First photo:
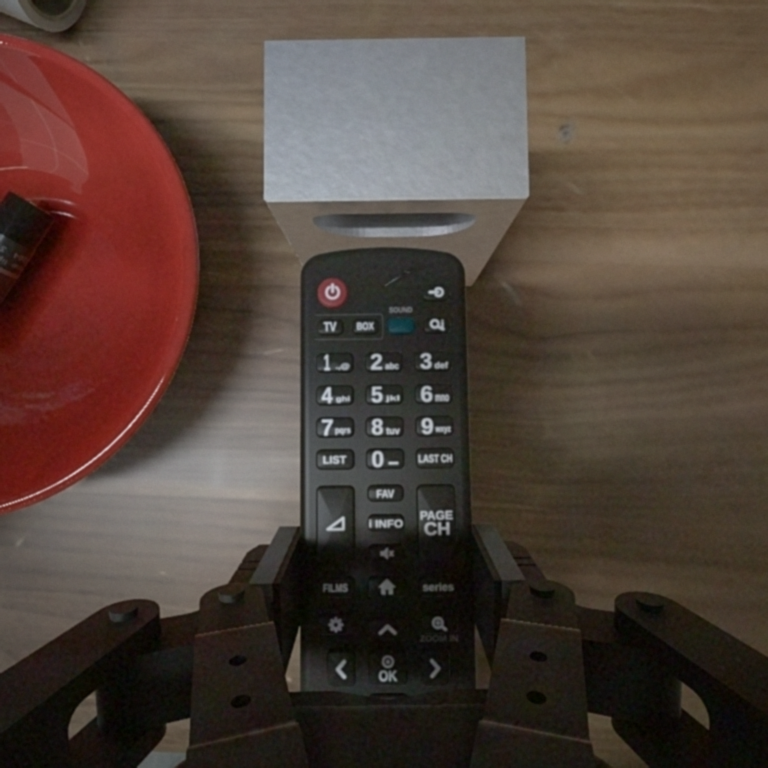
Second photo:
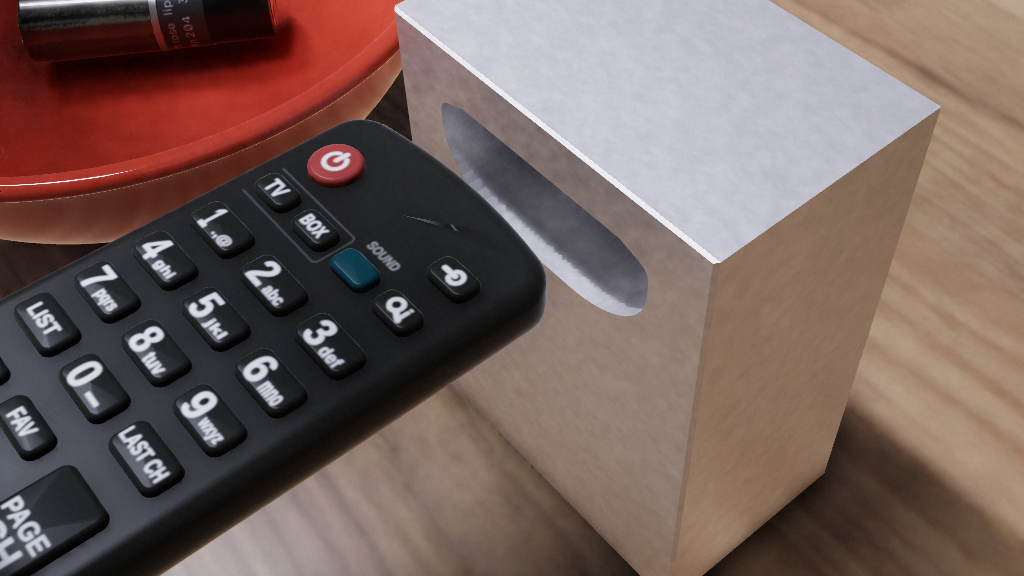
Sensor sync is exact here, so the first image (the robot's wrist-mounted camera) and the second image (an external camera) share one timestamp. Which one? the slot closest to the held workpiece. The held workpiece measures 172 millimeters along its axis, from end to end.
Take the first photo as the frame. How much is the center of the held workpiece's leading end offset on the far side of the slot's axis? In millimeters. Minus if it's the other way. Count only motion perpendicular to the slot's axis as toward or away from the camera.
-5.8

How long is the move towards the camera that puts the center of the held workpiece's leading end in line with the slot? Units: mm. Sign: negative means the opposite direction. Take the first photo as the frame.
-5.8

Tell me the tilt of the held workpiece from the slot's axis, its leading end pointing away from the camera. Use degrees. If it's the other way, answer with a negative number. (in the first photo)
-0.7

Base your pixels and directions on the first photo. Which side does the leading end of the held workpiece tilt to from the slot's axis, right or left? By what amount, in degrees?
0.3° left
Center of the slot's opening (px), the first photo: x=394, y=225
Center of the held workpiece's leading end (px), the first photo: x=382, y=251
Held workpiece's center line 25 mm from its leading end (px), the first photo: x=383, y=340
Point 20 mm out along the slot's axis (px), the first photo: x=395, y=293
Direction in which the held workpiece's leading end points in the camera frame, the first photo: [-0.01, -1.00, 0.05]
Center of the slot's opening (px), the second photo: x=538, y=217
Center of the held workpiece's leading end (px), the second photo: x=472, y=207
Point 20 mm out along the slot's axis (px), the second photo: x=430, y=285
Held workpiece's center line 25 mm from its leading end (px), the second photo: x=327, y=298
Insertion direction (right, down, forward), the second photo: [0.77, -0.51, 0.38]
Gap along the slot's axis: 9.2 mm
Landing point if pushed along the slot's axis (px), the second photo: x=522, y=177
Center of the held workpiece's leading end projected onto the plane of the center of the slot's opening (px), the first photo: x=382, y=218

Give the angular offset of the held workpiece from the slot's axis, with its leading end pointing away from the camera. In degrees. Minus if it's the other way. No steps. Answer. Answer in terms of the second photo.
-0.4
